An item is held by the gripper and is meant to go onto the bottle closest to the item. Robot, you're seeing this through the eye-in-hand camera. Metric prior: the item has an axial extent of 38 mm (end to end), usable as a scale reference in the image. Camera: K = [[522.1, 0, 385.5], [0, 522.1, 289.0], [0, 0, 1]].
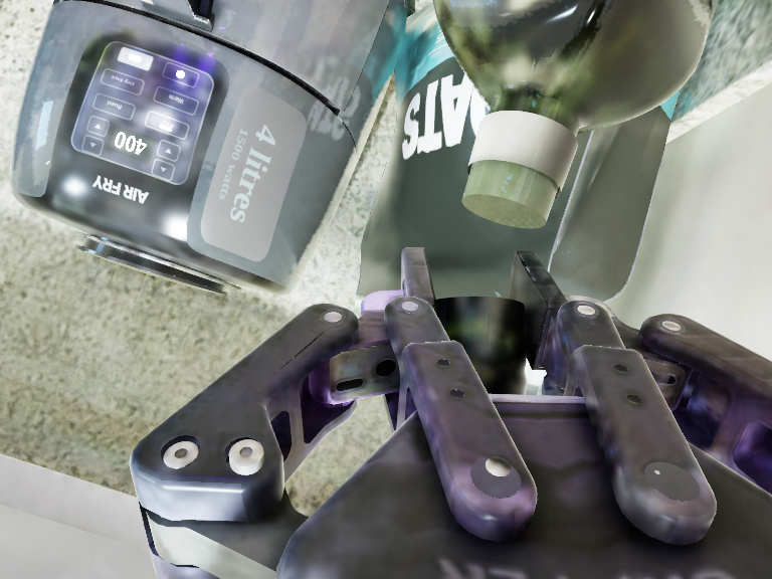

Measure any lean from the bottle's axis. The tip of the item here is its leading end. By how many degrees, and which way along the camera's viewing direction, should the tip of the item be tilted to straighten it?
5° toward the camera
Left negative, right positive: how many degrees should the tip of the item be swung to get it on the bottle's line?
18°
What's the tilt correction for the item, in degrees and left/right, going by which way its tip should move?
18° right
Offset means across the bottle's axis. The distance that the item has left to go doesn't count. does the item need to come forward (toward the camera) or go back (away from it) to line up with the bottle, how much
back, 5 mm
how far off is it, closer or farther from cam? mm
closer, 5 mm
